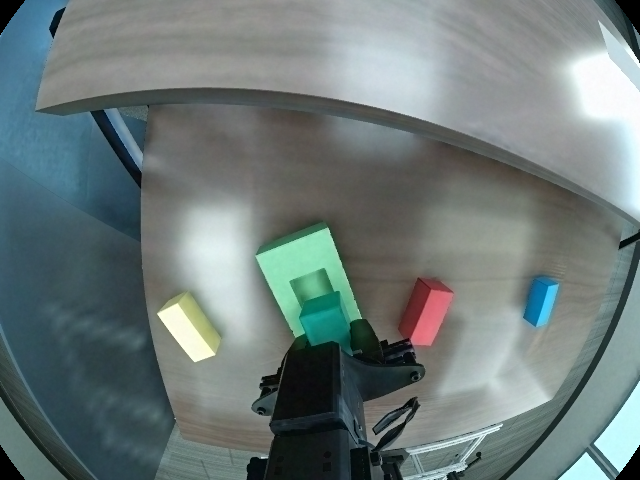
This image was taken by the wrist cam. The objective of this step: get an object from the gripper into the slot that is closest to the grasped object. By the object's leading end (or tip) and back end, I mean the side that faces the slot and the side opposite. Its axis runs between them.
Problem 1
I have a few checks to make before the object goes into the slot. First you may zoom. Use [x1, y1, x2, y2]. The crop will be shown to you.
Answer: [260, 230, 400, 370]
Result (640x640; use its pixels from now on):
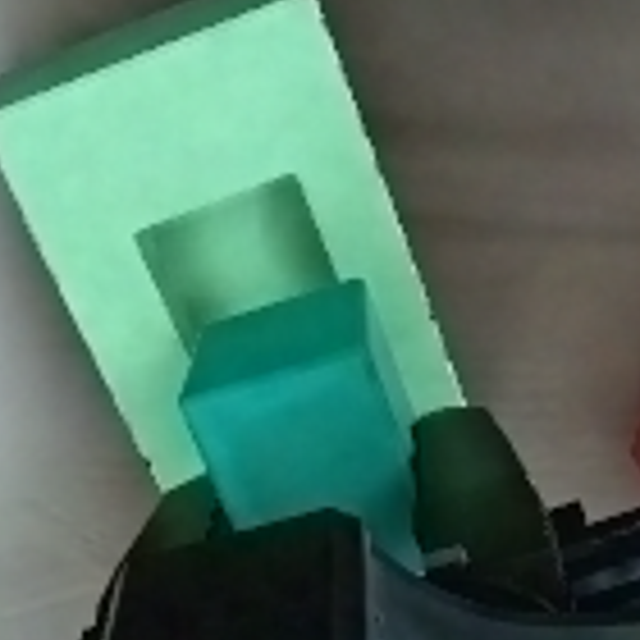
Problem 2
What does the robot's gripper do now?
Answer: Swing the object's back end 7 degrees to the right and 6 degrees further from the camera, pivoting on its leading end. Shift the object 7.0 mm to the left and 13.5 mm nearer to the camera. Then guide it straight in.
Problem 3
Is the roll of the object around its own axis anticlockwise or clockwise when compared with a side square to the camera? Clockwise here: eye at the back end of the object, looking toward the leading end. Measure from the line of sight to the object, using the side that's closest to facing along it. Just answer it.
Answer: Anticlockwise
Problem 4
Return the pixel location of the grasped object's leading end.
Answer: [339, 451]
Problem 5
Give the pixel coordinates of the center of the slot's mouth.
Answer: [276, 349]
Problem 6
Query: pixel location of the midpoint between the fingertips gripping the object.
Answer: [338, 478]
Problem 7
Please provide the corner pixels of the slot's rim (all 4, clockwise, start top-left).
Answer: [130, 233], [295, 170], [406, 449], [258, 503]
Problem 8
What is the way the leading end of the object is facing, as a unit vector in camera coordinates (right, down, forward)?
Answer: [0.06, -0.17, 0.98]
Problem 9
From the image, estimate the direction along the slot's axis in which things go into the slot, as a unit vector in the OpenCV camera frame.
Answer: [-0.09, -0.24, 0.97]
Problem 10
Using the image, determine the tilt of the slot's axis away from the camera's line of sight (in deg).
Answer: 29
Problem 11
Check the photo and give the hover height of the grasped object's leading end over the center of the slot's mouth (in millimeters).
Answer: 16.6
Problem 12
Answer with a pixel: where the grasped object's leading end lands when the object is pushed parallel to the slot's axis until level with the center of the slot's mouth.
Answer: [327, 402]
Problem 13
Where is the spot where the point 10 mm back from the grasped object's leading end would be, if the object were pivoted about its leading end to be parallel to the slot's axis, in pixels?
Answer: [347, 483]
